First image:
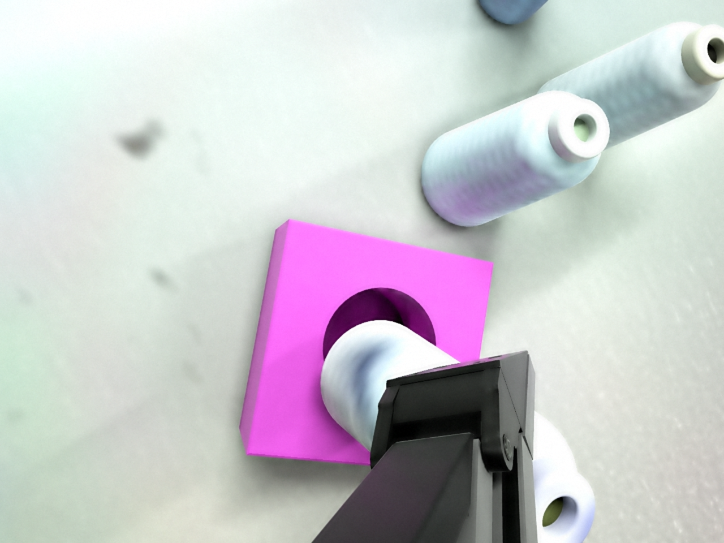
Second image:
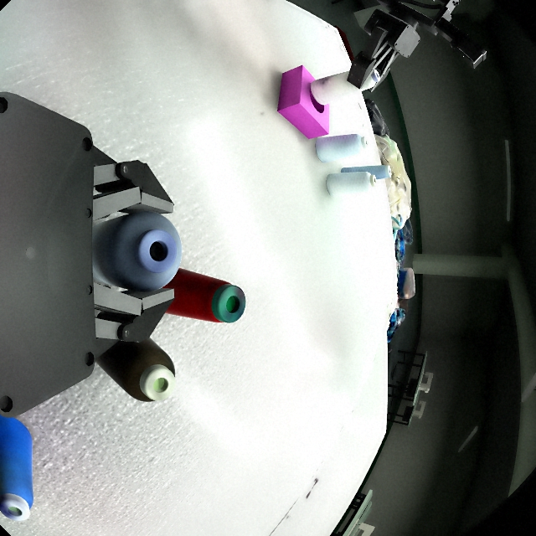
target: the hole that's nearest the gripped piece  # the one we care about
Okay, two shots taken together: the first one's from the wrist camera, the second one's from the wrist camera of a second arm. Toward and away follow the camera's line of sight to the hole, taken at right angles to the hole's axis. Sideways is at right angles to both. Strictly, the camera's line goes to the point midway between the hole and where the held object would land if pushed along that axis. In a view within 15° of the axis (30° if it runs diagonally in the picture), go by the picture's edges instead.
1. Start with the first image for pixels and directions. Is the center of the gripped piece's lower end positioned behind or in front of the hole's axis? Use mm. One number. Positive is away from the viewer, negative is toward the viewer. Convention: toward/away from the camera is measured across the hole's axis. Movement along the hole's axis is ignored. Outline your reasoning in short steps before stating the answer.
The first image: leading end at (374,375), hole at (381,347)
The second image: leading end at (318,92), hole at (317,99)
Let g be the gap along the axis, d the offset away from the first image's camera, and s the offset downward in the first image
s ≈ 12.5 mm
In the first image it looks 0.9 mm out along the axis: 0.34 g + 0.94 d - 0.07 s = 0.9
In the second image it looks 7.1 mm out along the axis: 0.92 g - 0.34 d - 0.19 s = 7.1
Solving: g = 9.7 mm, d = -1.6 mm
Answer: -1.6
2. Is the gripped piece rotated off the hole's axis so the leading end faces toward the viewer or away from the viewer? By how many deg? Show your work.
If it were straight, the gripped piece would be seen about 20° from end-on
It's seen about 27° from end-on
Its rear end leans 27 - 20 = 7° away from the viewer, so its leading end points toward the viewer
Answer: 7° toward
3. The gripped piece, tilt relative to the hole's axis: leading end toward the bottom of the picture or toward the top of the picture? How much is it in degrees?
5° up
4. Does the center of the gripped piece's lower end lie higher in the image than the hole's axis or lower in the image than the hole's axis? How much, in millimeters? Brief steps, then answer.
Leading end at (374,375), hole at (381,347)
Gap along the axis ≈ 9.7 mm
Pushed straight in, it lands at (367,372)
Its miss has a component of 28.5 px toward the bottom of the picture
Scale that way ≈ 2.27 px/mm
Offset = 28.5 / 2.27 = 12.6 mm
Answer: 12.6 mm lower
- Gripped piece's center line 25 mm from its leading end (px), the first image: (398,394)
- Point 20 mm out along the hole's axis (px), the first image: (396,352)
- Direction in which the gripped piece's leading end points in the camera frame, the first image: [-0.34, -0.09, 0.94]
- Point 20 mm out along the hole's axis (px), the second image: (326,96)
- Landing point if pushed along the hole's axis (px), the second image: (313,94)
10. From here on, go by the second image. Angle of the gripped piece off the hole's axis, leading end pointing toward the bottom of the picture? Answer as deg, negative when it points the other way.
2
